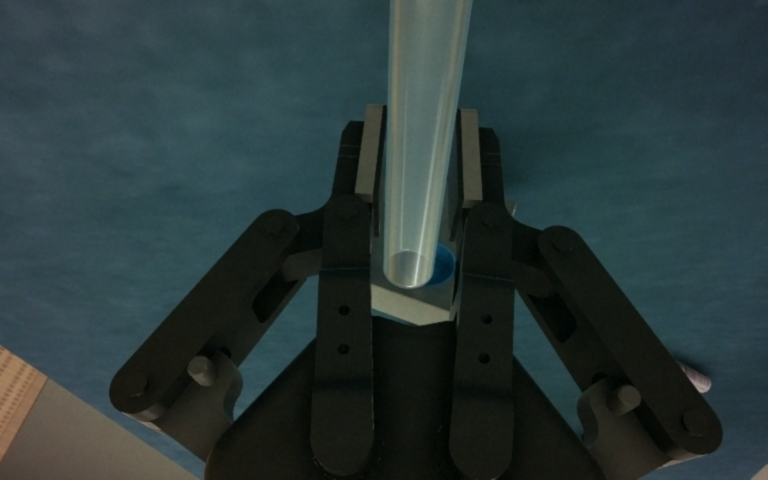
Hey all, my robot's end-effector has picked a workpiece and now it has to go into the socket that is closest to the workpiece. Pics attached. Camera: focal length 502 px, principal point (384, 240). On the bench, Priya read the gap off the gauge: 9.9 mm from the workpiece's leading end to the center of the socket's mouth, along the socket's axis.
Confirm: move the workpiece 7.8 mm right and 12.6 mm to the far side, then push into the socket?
Yes. It's already straight, so go ahead.
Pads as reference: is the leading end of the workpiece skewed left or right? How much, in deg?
0°
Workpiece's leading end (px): (408, 268)
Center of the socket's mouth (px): (427, 262)
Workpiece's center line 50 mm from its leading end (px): (415, 179)
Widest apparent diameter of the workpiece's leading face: 50 px
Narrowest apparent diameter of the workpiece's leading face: 39 px
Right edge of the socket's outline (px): (454, 265)
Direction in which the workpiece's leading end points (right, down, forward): [-0.02, 0.66, 0.75]
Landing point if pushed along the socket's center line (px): (407, 283)
